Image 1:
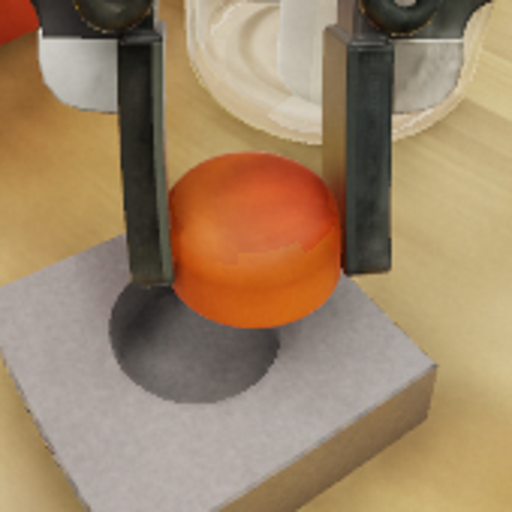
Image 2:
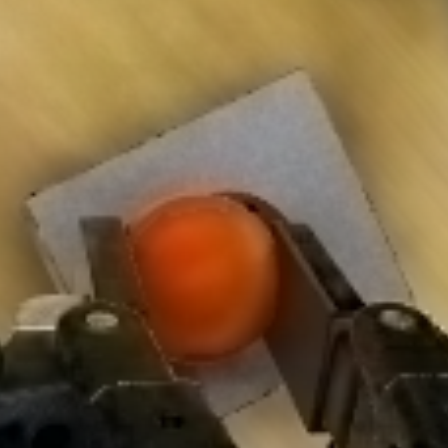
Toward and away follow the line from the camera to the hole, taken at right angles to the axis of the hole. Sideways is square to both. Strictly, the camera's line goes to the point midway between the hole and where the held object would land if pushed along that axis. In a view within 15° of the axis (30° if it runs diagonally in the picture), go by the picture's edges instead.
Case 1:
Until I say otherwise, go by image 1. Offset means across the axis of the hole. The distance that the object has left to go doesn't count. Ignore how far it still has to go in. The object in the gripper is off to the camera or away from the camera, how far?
Away from the camera, 2 mm.

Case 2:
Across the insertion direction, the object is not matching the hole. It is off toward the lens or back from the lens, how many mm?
Back from the lens, 2 mm.

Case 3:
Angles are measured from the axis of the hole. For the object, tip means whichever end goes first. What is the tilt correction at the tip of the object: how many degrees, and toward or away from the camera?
6° away from the camera

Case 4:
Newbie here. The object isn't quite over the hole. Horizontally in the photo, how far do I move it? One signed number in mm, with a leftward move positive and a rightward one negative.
+11 mm

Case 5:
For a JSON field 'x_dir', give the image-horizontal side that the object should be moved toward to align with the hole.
left
